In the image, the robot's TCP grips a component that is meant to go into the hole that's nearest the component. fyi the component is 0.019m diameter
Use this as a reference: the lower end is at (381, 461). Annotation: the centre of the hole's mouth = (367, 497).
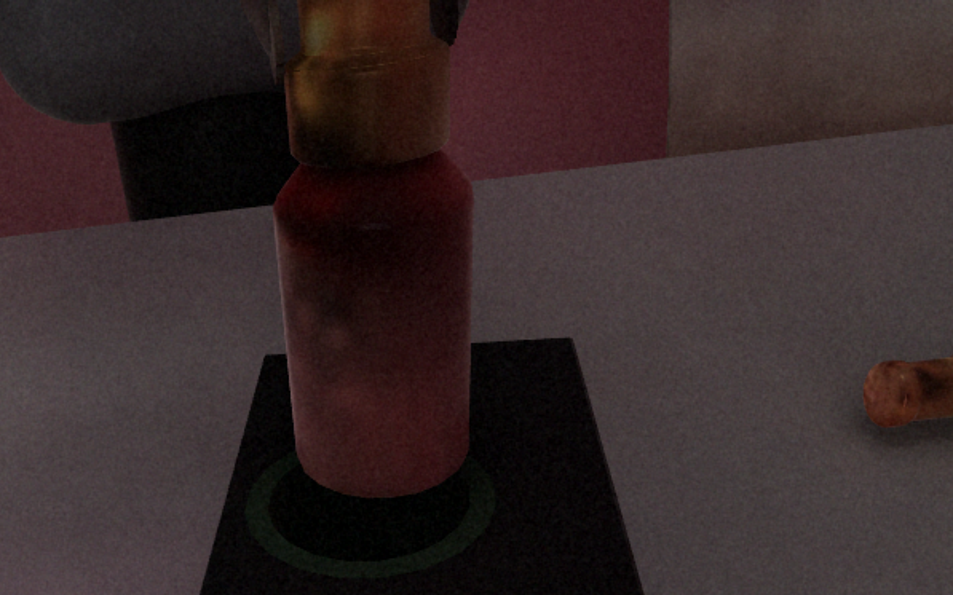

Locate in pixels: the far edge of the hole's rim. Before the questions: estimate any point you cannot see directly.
(364, 443)

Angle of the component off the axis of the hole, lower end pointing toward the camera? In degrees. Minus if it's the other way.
2

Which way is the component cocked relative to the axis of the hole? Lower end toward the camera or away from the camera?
toward

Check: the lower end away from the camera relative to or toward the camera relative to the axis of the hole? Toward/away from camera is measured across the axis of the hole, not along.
away

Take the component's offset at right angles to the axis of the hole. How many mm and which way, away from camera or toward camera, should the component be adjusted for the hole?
4.2 mm toward the camera.

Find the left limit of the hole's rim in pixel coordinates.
(267, 504)

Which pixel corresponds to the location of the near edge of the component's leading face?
(385, 507)

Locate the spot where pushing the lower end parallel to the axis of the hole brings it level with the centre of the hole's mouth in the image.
(382, 475)

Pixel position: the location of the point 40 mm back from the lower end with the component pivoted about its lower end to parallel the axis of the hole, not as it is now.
(360, 88)

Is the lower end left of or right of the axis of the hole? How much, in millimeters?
right, 1.9 mm

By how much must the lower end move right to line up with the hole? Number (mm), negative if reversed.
-1.9
